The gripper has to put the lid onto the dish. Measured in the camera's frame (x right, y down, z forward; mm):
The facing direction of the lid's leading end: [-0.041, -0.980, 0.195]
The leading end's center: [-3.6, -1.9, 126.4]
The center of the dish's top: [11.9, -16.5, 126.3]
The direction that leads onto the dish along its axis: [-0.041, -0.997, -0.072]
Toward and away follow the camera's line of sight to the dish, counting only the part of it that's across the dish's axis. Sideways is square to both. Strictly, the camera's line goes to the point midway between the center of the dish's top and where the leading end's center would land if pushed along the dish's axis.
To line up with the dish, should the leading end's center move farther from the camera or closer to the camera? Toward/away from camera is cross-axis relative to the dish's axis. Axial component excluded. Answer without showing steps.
Farther
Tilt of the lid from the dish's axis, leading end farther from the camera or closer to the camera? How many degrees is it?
Farther, 15°
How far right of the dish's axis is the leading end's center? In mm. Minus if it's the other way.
-16.0
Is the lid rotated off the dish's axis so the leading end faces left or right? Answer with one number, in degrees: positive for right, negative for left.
-1
